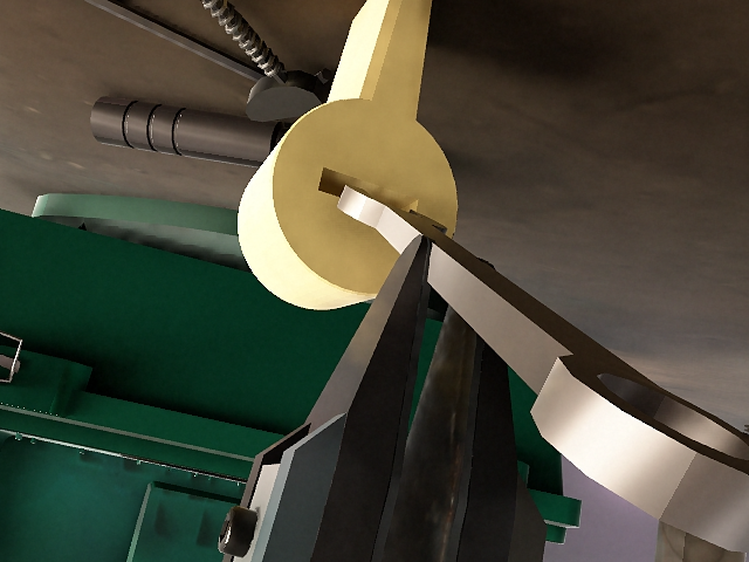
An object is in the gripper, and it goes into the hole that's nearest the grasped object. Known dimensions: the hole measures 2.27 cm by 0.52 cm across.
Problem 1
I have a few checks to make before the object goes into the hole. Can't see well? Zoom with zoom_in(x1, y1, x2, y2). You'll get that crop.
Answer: zoom_in(300, 20, 710, 430)
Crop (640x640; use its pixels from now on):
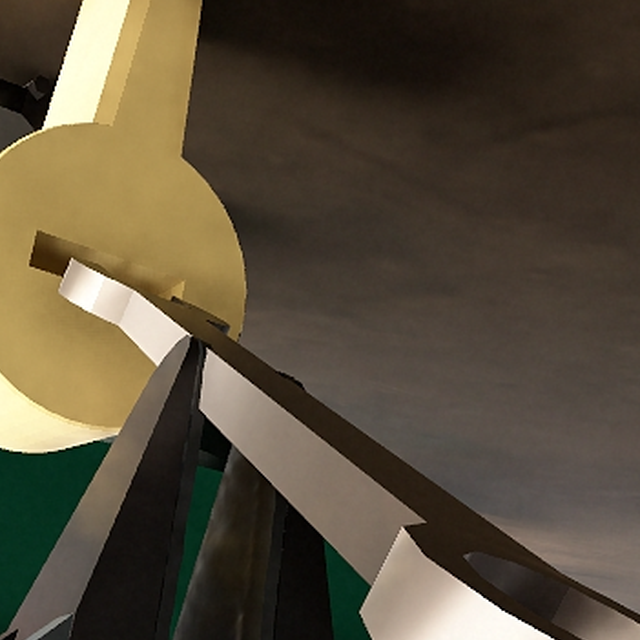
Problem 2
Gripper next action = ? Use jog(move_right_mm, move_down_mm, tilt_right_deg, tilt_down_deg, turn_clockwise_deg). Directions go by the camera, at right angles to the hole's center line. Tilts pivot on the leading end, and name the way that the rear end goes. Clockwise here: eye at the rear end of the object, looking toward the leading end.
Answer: jog(-1.8, -3.7, 10, -23, -5)
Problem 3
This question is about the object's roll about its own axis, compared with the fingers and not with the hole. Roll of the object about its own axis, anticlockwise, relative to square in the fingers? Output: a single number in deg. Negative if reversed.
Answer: 1
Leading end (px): (129, 295)
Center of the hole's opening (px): (109, 273)
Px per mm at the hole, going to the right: 6.8
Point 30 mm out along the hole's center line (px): (206, 208)
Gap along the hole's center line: 3.0 mm
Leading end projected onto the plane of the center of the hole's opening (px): (121, 300)
